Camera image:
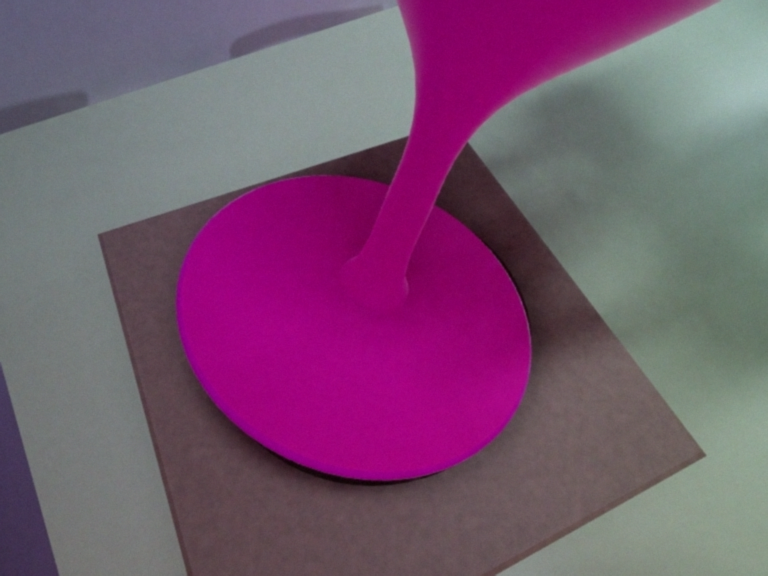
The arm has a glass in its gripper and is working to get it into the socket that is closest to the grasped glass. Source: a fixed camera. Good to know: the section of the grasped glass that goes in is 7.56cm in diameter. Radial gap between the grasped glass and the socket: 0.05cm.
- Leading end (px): (365, 303)
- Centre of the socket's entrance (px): (373, 321)
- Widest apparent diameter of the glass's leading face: 362 px
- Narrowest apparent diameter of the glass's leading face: 288 px
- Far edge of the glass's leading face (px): (364, 183)
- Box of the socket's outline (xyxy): [211, 200, 531, 484]
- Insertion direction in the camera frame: [-0.03, 0.52, 0.85]
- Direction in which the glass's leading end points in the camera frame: [-0.27, 0.59, 0.76]
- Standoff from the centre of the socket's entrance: 15.8 mm
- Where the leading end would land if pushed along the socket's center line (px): (365, 336)
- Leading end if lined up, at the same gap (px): (374, 286)
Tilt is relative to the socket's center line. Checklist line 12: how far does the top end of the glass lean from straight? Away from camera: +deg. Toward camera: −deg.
7°
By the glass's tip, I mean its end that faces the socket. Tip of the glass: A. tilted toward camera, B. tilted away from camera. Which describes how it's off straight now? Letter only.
A
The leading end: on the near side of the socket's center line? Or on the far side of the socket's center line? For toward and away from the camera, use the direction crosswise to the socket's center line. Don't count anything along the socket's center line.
Near side
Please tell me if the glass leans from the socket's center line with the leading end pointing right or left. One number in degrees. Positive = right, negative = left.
-14
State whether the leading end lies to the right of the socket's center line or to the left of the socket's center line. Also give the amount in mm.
1.8 mm left
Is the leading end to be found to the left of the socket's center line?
Yes
